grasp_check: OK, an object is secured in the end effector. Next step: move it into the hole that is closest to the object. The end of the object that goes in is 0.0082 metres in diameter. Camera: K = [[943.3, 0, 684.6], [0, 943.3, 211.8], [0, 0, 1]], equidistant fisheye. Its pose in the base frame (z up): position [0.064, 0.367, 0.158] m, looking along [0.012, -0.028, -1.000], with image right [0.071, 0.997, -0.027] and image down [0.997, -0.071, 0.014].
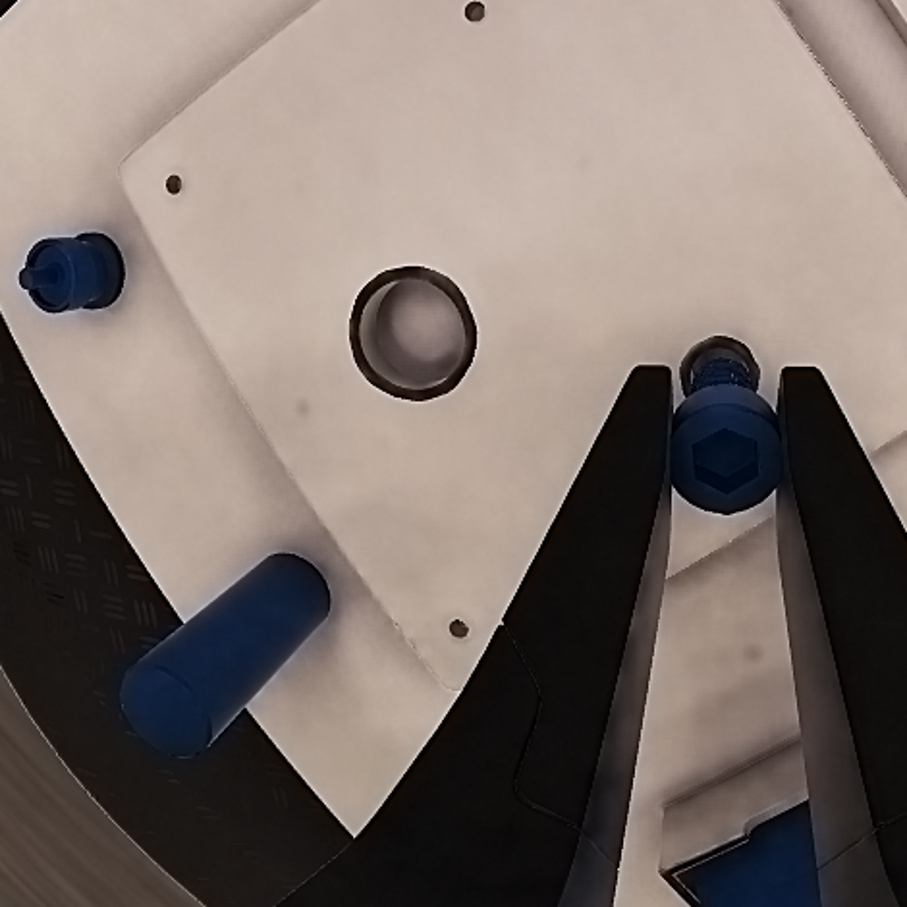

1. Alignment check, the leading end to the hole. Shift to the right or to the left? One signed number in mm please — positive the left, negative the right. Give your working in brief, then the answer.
Leading end at (722, 386), hole at (719, 376)
Gap along the axis ≈ 18.7 mm
Pushed straight in, it lands at (720, 362)
Its miss has a component of 1.1 px to the right
Scale that way ≈ 6.49 px/mm
Offset = 1.1 / 6.49 = 0.2 mm
Final answer: 0.2
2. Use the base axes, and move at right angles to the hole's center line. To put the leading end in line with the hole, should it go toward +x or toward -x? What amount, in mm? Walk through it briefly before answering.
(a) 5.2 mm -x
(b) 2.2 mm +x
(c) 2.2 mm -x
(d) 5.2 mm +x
Move to the right ≈ -0.2 mm, along [0.07, 1.00, 0.00]
Move toward the bottom of the picture ≈ 2.2 mm, along [1.00, -0.07, 0.00]
x: -0.2 × 0.07 + 2.2 × 1.0 = 2.2 mm
Final answer: b
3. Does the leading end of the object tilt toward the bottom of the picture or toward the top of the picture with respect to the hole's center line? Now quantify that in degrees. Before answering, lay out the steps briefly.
Leading end at (722, 386)
20 mm back along its center line: (724, 436)
If it were straight, that would be at (724, 420)
The difference has a component of 15.9 px toward the bottom of the picture
At about 8.47 px/mm, that's 15.9 / 8.47 = 1.9 mm
Its back end leans asin(1.9 / 20) = 5° that way, so its leading end points toward the top of the picture
Final answer: Up, 5°
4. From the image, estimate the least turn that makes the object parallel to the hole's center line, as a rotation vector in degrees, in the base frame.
[0, -5, 0]
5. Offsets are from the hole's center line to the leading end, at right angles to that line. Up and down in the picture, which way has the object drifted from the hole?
Up
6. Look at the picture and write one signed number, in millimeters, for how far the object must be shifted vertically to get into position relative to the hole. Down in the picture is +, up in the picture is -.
+2.2 mm
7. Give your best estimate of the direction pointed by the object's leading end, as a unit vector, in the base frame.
[-0.09, 0.01, -1.00]
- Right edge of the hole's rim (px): (748, 376)
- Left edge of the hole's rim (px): (690, 376)
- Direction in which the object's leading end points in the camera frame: [0.03, -0.11, 0.99]
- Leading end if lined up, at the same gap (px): (720, 402)
